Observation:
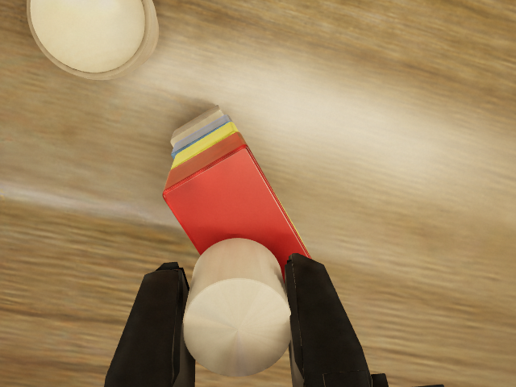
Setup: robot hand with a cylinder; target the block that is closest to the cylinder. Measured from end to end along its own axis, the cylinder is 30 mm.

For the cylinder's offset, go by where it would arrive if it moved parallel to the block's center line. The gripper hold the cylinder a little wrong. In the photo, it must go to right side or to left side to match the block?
Right side
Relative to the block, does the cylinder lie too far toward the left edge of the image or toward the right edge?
It lies too far toward the left edge.
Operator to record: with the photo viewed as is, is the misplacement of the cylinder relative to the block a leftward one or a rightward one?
Leftward
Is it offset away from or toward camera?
Away
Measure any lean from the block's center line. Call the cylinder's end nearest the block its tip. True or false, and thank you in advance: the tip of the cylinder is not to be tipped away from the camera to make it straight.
True
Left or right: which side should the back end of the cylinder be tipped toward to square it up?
Right
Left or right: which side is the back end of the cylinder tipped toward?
Left
